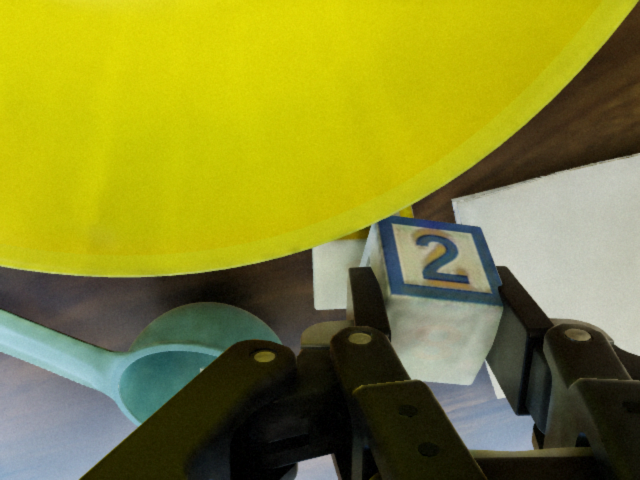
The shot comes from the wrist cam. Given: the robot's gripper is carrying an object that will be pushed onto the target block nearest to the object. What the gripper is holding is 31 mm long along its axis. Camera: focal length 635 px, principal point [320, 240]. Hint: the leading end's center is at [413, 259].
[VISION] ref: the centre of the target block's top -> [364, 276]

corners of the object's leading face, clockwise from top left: [374, 211], [482, 224], [448, 302], [350, 292]
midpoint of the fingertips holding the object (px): [423, 299]
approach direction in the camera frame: [-0.05, -0.68, 0.73]
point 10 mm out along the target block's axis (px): [367, 302]
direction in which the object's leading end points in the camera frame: [-0.03, -0.65, 0.76]
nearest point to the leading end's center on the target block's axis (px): [364, 282]

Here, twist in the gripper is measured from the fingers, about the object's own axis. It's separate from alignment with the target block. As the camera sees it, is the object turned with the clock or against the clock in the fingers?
with

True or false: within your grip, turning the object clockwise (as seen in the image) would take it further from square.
True

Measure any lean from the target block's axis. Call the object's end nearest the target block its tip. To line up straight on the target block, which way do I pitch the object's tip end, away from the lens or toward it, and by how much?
Toward the lens, 2.9°

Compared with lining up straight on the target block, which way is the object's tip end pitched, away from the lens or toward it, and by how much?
Away from the lens, 2.9°

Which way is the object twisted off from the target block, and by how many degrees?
Clockwise, 11.2°

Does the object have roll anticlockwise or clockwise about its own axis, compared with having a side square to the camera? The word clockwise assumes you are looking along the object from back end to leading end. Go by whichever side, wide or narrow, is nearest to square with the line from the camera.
clockwise

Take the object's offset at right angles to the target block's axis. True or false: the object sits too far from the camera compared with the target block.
False
